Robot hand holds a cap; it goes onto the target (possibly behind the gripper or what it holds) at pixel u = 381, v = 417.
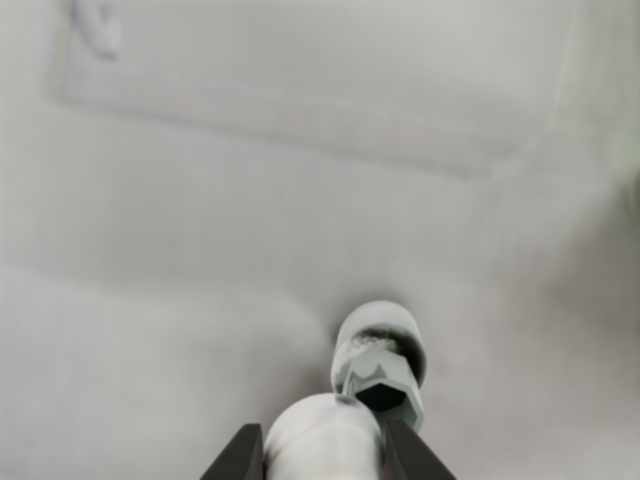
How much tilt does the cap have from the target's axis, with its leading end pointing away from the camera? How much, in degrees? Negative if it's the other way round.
-4
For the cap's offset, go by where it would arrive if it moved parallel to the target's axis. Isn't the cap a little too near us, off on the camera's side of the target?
No
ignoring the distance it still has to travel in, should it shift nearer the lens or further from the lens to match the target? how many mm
nearer the lens, 1 mm
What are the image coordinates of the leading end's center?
[322, 445]
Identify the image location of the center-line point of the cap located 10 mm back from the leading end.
[324, 473]
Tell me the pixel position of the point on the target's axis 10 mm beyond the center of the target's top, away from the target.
[382, 436]
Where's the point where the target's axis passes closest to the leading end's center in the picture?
[382, 444]
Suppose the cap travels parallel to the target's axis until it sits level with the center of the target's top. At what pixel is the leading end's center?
[327, 418]
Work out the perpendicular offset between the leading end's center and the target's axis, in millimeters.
11
